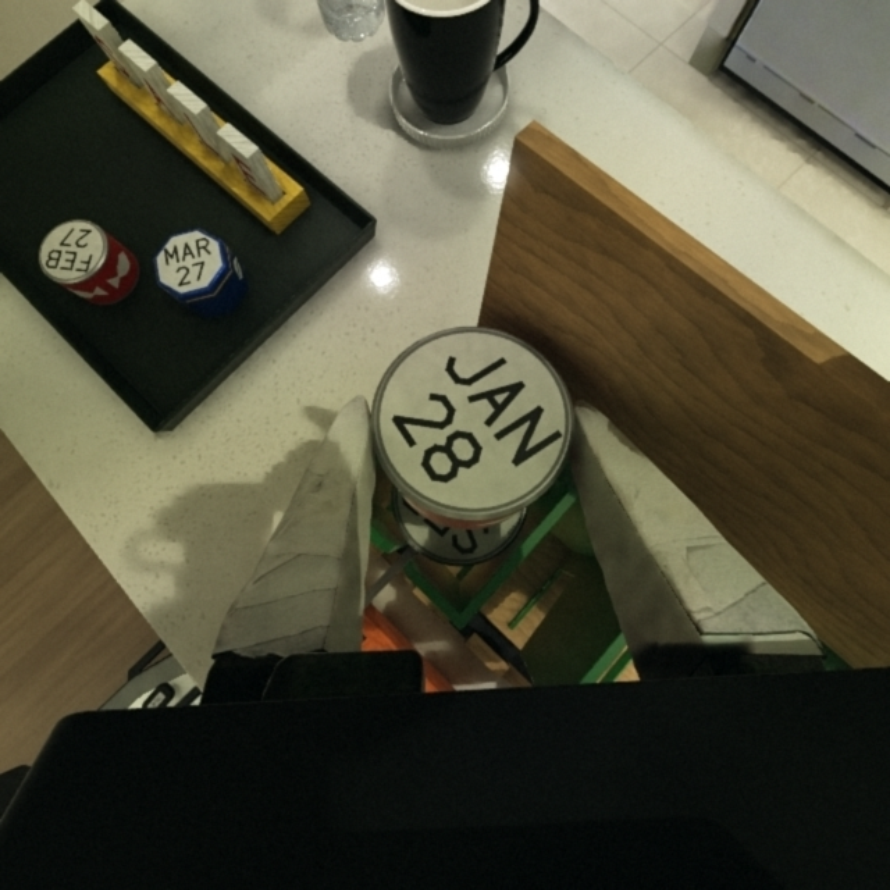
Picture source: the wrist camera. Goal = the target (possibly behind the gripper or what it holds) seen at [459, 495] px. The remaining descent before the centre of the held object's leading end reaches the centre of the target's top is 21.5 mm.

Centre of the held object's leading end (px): (467, 449)
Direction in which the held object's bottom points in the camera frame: [0.01, 0.26, 0.97]
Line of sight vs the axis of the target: 3°
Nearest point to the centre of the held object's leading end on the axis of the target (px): (458, 491)
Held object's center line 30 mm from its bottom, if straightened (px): (469, 432)
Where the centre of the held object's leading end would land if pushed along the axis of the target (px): (466, 458)
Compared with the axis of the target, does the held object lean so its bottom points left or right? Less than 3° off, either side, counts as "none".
none
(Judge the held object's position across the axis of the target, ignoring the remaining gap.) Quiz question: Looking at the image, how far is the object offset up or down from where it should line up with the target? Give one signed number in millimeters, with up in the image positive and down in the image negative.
+14 mm
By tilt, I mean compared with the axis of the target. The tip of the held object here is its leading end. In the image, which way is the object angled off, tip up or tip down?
Tip down
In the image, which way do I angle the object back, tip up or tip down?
Tip up
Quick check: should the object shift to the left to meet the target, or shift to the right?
It should shift to the left.
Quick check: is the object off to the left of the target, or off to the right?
It's off to the right.
